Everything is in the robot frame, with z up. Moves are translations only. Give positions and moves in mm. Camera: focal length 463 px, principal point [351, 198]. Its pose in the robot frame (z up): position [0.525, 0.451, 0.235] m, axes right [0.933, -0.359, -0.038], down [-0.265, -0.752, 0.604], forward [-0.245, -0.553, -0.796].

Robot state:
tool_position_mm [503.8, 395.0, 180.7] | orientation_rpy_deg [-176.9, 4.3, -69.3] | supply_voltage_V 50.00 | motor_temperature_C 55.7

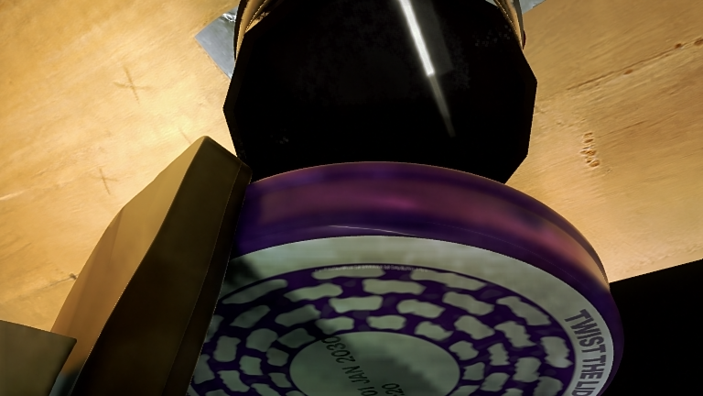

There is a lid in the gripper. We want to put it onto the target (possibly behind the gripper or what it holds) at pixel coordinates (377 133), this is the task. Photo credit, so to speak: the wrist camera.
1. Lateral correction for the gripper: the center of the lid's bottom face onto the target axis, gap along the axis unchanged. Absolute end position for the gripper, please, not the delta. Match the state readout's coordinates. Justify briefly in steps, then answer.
Now at [503.8, 395.0, 180.7]
Move by [5.5, 13.2, 0.0]
x: 503.8 + 5.5 = 509.3
y: 395.0 + 13.2 = 408.2
z: 180.7 + 0.0 = 180.7
=> [509.3, 408.2, 180.7]
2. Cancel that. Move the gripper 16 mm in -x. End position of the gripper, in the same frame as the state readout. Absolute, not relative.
[487.8, 395.0, 180.7]
